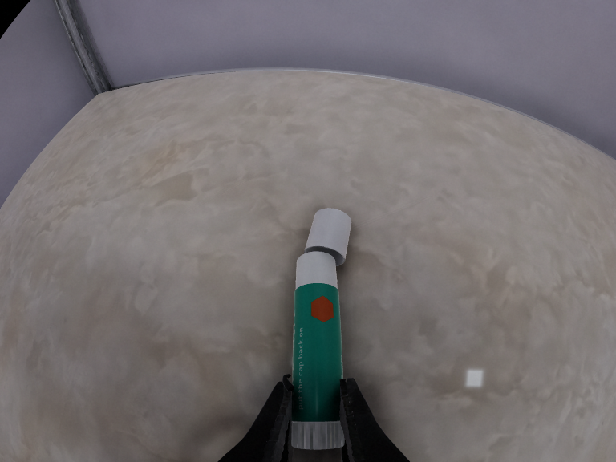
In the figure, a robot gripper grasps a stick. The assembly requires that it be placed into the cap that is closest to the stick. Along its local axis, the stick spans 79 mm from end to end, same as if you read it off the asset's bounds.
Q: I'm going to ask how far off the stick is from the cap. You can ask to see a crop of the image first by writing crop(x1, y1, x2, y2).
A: crop(210, 200, 410, 400)
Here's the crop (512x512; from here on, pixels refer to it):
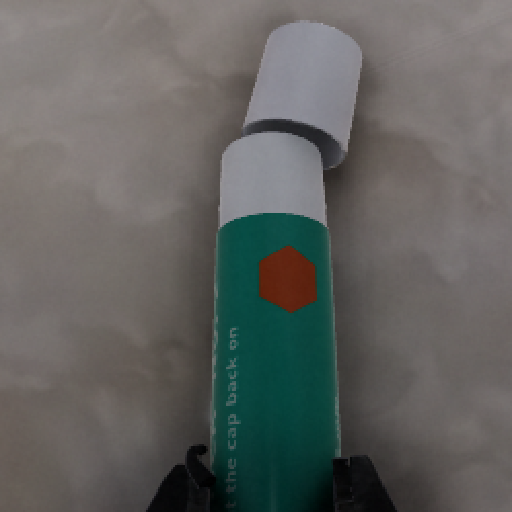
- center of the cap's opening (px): x=292, y=146
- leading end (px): x=271, y=159
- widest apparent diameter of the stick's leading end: 99 px
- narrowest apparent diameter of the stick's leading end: 53 px
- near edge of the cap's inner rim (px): x=299, y=122
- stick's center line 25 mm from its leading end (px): x=273, y=288
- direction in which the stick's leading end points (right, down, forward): [0.00, -0.77, 0.63]
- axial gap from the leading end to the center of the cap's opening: 3.3 mm
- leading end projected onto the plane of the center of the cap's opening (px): x=275, y=143
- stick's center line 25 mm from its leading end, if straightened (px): x=238, y=290

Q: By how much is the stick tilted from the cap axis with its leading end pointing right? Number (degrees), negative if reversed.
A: -12.8

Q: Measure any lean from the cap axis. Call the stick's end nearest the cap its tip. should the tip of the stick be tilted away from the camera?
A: no

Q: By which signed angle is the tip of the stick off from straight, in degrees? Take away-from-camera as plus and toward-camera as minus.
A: +8.0°
